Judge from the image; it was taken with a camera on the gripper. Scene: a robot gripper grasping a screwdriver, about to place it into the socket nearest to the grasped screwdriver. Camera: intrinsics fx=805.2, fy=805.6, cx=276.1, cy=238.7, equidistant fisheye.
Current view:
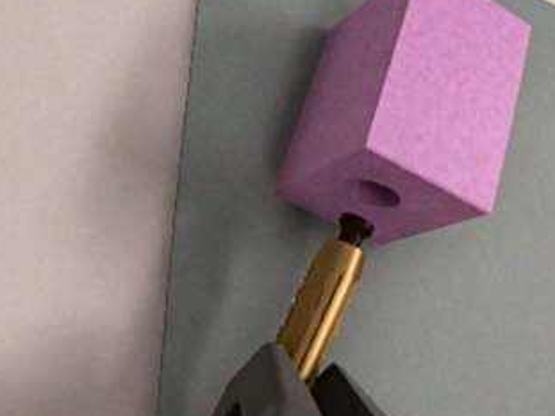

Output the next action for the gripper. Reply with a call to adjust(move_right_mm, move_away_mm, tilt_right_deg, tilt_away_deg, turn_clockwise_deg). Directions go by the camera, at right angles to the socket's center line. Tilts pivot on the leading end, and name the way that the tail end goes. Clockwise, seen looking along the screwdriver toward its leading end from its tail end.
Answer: adjust(1.0, -1.8, 7, 0, 0)
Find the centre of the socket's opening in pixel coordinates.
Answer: x=371, y=193
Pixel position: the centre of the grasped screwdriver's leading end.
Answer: x=358, y=221
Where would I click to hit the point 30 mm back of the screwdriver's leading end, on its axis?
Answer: x=299, y=350
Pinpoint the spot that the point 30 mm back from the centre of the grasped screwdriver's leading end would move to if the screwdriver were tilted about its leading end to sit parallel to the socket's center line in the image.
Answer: x=315, y=357
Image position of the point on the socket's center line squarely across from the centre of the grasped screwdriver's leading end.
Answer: x=363, y=219
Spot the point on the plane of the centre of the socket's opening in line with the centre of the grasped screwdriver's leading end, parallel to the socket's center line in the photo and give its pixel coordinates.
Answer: x=366, y=195
